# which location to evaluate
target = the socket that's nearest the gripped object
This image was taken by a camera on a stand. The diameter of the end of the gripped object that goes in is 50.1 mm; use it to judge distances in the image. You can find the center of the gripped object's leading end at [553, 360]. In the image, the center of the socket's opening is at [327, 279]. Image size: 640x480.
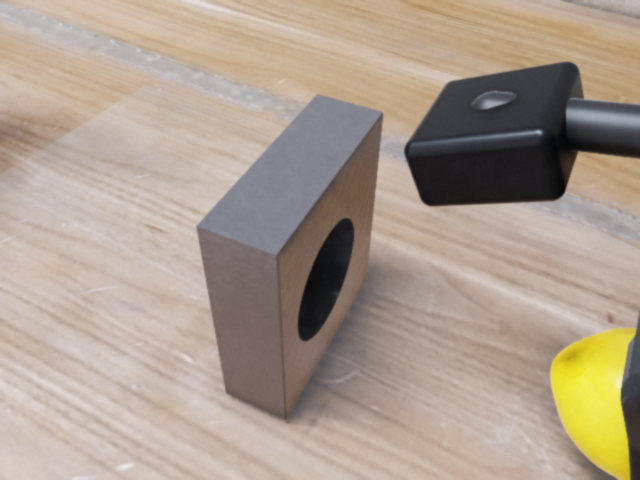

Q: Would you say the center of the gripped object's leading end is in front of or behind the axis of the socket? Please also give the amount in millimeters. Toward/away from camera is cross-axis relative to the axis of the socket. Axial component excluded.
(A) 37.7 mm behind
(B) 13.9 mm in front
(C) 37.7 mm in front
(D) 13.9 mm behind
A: D
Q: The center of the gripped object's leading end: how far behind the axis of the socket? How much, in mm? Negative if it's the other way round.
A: 13.9
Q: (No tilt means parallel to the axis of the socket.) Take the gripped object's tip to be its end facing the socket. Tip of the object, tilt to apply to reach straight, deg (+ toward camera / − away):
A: -8°
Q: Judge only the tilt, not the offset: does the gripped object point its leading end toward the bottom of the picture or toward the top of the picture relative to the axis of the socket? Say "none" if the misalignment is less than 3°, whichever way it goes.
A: up
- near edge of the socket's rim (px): [309, 273]
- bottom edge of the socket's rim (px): [305, 341]
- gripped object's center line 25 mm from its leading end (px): [617, 393]
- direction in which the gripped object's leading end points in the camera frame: [-0.88, -0.45, 0.17]
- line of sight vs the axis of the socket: 75°
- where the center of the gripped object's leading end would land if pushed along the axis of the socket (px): [336, 280]
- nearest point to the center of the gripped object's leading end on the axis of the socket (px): [556, 364]
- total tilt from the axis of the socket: 11°
